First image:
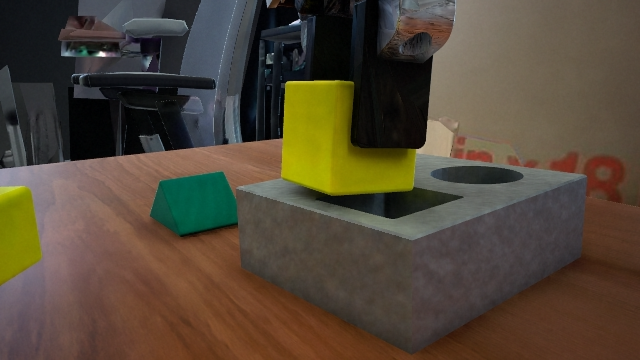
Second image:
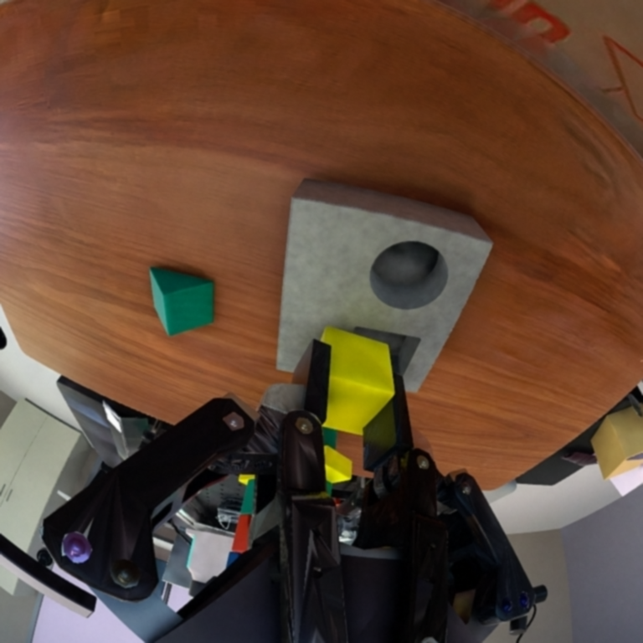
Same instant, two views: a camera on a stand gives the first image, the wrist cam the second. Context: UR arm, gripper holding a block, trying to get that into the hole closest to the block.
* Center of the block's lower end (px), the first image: (345, 185)
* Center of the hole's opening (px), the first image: (388, 198)
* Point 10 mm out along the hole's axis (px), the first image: (388, 162)
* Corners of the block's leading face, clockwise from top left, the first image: (279, 179), (356, 176), (414, 191), (330, 196)
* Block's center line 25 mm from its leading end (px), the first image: (350, 100)
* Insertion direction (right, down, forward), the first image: [0.03, 0.98, 0.21]
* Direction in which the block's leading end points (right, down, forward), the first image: [-0.05, 0.99, 0.15]
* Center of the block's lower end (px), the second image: (346, 358)
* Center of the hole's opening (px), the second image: (379, 356)
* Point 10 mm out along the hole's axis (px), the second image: (380, 373)
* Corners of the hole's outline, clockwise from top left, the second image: (354, 325), (421, 338), (399, 382), (340, 372)
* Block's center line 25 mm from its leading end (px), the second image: (345, 399)
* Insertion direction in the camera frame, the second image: [0.10, -0.64, 0.76]
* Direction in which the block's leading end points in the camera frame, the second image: [0.08, -0.55, 0.83]
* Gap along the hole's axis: 1.9 mm
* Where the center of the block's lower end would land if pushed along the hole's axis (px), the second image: (346, 355)
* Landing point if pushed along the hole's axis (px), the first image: (345, 191)

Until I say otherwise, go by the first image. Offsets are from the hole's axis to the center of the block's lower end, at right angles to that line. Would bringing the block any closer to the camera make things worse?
No

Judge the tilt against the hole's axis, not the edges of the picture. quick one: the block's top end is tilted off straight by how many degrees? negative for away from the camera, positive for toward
-4°

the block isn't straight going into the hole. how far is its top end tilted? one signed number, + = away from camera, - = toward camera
+4°

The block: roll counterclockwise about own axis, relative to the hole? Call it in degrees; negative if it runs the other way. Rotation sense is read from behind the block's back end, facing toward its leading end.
-9

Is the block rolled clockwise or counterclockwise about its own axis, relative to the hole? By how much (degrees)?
Clockwise, 9 degrees

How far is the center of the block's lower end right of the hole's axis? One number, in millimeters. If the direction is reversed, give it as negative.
-12.4

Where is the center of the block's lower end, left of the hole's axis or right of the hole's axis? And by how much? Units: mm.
Left, 12.4 mm

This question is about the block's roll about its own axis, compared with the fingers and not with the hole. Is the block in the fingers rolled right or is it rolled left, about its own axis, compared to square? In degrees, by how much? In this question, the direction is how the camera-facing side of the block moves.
Right, 8 degrees

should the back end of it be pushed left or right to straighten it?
left

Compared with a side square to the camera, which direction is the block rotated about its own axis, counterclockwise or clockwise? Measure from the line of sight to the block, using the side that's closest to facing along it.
Counterclockwise
